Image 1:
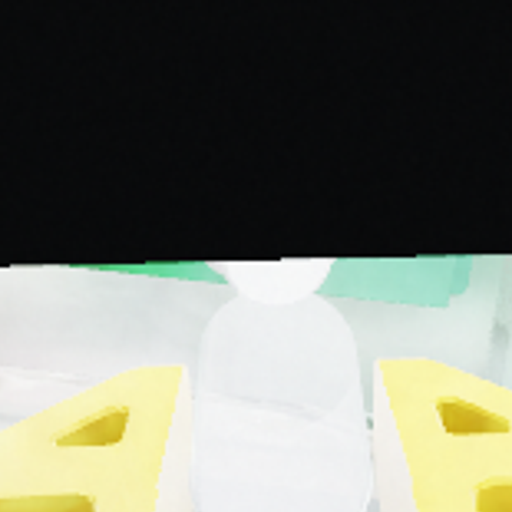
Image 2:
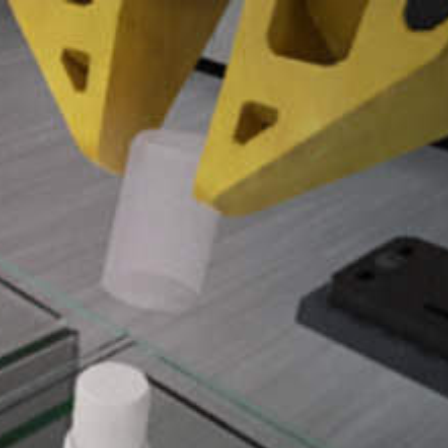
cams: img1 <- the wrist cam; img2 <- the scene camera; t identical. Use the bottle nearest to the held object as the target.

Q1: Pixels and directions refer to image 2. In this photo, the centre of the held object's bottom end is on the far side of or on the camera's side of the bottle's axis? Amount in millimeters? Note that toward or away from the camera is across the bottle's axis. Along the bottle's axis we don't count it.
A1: 6.8 mm to the far side
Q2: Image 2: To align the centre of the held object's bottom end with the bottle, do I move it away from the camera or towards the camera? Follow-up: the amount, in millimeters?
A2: 6.8 mm towards
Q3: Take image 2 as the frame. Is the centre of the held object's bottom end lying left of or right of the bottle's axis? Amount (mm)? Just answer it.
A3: 3.8 mm right
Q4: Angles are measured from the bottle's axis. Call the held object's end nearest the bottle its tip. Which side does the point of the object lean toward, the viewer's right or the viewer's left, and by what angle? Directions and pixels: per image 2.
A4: The viewer's left, 5°
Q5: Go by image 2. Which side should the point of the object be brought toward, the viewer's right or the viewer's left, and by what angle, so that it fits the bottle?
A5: The viewer's right, 5°
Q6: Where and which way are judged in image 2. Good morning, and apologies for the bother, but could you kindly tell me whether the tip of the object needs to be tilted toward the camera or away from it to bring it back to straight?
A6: Away
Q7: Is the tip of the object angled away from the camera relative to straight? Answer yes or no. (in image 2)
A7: no
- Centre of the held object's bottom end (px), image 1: (277, 359)
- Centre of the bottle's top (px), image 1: (275, 255)
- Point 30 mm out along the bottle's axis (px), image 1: (278, 323)
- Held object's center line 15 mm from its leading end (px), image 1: (279, 432)
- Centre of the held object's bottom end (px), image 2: (149, 289)
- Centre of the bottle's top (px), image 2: (114, 381)
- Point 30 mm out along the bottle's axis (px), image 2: (134, 223)
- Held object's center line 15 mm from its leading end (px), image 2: (169, 203)
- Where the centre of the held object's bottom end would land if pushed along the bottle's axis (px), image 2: (139, 361)
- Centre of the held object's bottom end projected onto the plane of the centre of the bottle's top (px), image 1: (276, 322)
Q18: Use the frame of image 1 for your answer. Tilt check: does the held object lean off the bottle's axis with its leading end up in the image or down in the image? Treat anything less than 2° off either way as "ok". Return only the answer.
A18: Up
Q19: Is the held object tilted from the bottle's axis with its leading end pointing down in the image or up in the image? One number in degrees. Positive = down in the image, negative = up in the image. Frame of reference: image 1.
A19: -10
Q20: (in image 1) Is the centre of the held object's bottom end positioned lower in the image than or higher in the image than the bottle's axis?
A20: Lower
